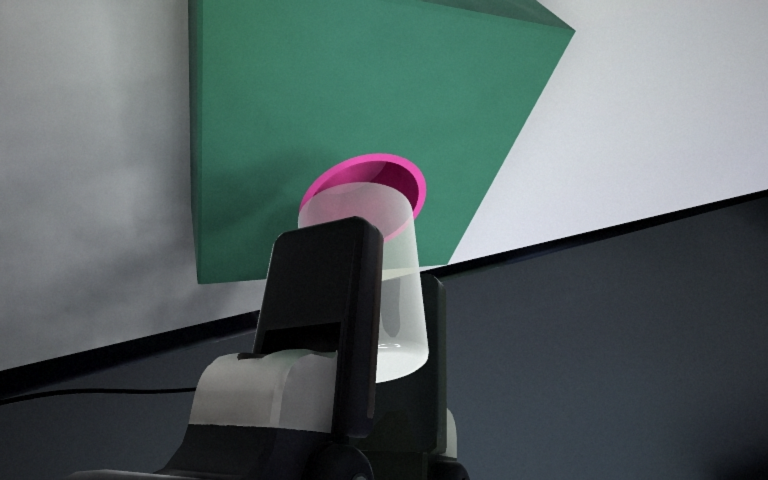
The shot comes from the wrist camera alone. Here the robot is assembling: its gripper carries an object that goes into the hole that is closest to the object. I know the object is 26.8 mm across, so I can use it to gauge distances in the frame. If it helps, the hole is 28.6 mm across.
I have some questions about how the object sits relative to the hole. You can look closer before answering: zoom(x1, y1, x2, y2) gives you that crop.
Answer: zoom(240, 90, 470, 320)
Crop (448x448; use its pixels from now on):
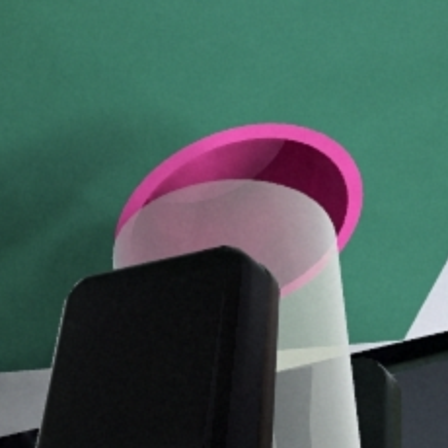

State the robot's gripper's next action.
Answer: Tilt the object's tail end 12.1° to the right and 5.0° nearer to the camera, pivoting on its leading end. Move the object 3.0 mm to the right and 3.2 mm further from the camera. Then guide it straight in.
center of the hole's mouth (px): [242, 229]
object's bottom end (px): [225, 251]
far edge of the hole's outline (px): [268, 294]
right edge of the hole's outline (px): [346, 185]
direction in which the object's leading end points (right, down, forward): [-0.13, -0.83, 0.54]
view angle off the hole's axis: 47.3°
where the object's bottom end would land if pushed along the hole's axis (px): [213, 222]
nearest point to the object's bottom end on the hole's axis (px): [255, 258]
